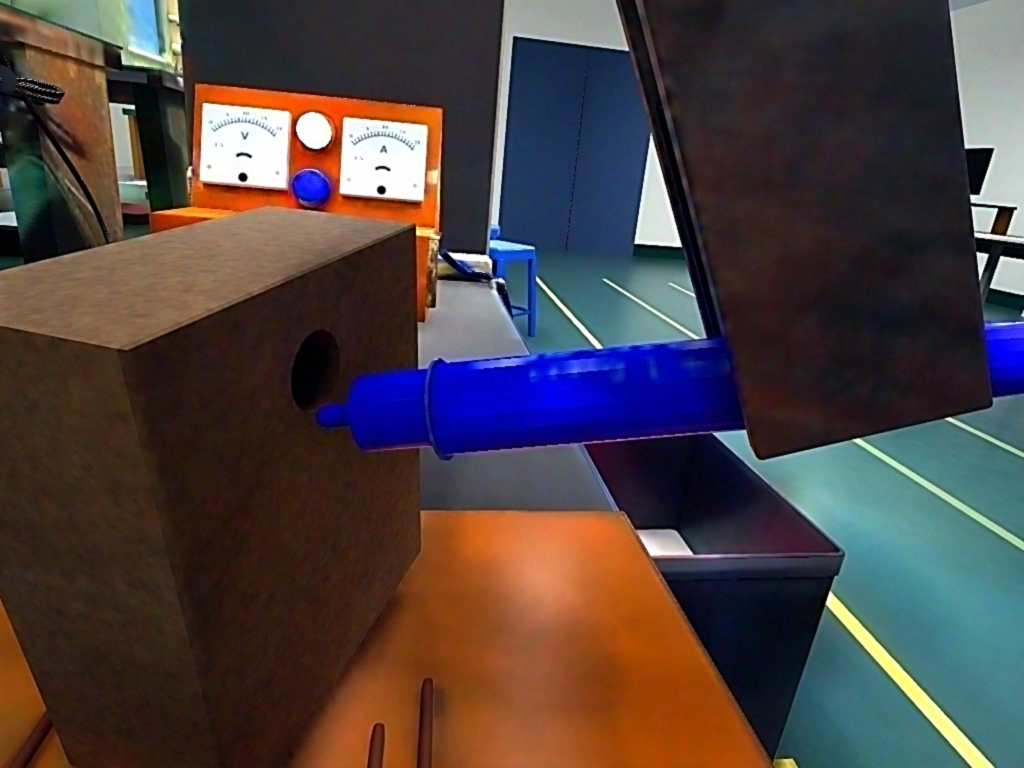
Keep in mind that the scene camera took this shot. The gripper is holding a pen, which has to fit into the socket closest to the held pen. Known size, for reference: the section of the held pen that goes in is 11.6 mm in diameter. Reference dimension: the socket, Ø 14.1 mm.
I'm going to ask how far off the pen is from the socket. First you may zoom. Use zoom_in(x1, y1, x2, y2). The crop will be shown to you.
zoom_in(50, 160, 540, 650)
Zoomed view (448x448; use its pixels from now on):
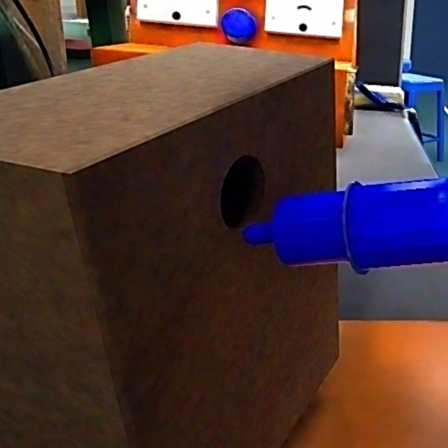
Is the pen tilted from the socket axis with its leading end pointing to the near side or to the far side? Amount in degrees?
Near side, 1.2°
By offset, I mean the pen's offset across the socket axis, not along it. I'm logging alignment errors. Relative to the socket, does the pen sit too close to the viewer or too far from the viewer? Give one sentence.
It sits too close to the viewer.
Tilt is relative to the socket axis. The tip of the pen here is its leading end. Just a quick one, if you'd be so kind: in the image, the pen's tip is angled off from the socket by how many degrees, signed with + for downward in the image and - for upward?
+15.6°
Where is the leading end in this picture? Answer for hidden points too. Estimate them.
x=244, y=235
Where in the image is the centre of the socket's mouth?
x=244, y=193
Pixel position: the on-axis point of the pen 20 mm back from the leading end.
x=356, y=225
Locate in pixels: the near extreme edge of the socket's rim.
x=222, y=187
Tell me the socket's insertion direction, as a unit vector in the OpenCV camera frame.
[-0.96, -0.17, 0.24]
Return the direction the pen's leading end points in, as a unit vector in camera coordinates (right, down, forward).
[-0.98, 0.10, 0.19]
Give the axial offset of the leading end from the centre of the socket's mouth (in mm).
4.8 mm
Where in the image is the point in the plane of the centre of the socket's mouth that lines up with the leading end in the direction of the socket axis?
x=220, y=230
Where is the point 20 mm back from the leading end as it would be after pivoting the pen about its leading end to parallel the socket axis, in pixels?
x=352, y=258
